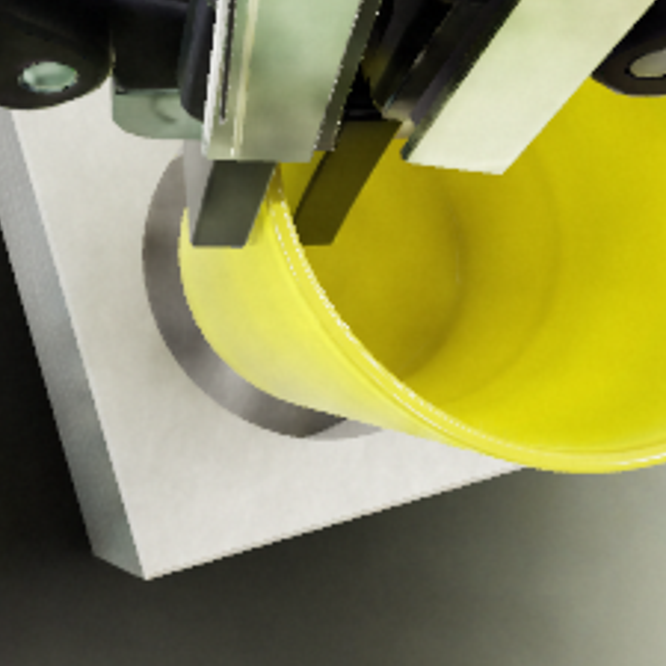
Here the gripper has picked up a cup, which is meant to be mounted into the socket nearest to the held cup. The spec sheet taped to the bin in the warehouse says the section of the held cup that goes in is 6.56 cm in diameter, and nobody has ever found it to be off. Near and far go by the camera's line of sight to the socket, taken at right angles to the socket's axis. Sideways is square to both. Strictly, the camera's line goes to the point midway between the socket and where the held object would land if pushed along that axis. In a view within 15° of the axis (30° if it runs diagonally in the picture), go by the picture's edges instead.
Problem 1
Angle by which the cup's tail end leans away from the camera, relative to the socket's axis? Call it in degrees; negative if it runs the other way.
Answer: 3
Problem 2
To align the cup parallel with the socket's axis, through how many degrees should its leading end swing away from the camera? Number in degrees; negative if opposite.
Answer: 3
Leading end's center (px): (323, 259)
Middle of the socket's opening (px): (319, 259)
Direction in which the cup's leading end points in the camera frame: [-0.12, 0.17, 0.98]
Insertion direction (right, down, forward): [-0.07, 0.15, 0.99]
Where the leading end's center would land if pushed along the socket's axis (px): (320, 260)
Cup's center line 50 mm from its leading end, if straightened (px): (432, 209)
